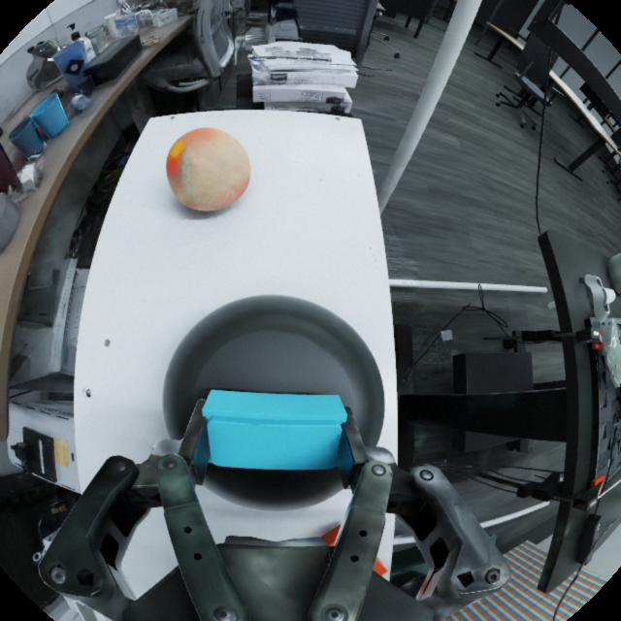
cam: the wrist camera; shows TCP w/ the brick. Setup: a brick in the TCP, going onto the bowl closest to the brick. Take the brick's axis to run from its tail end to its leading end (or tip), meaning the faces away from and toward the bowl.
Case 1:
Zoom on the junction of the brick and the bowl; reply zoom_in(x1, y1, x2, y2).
zoom_in(90, 230, 430, 570)
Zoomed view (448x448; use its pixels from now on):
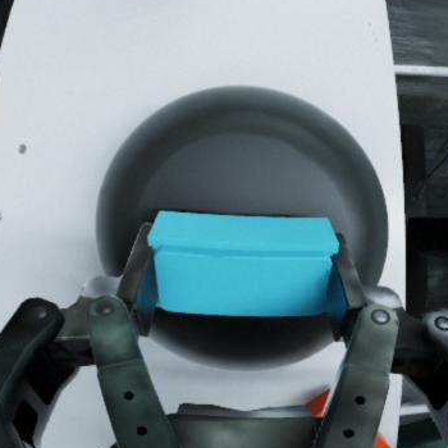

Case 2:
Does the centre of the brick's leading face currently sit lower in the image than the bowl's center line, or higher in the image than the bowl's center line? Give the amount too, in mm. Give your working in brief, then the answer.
Leading end at (242, 251), bowl at (241, 239)
Gap along the axis ≈ 8.7 mm
Pushed straight on, it lands at (242, 248)
Its miss has a component of 9.3 px toward the bottom of the picture
Scale that way ≈ 2.35 px/mm
Offset = 9.3 / 2.35 = 4.0 mm
=> Lower, 4.0 mm

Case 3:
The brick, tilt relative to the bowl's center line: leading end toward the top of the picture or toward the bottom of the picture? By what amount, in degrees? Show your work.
Leading end at (242, 251)
20 mm back along its center line: (242, 282)
If it were straight, that would be at (242, 258)
The difference has a component of 24.6 px toward the bottom of the picture
At about 2.8 px/mm, that's 24.6 / 2.8 = 8.8 mm
Its tail end leans asin(8.8 / 20) = 26° that way, so its leading end points toward the top of the picture
=> Up, 26°

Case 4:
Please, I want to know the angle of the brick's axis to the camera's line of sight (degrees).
34°

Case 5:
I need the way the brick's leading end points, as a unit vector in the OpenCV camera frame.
[-0.11, -0.19, 0.98]
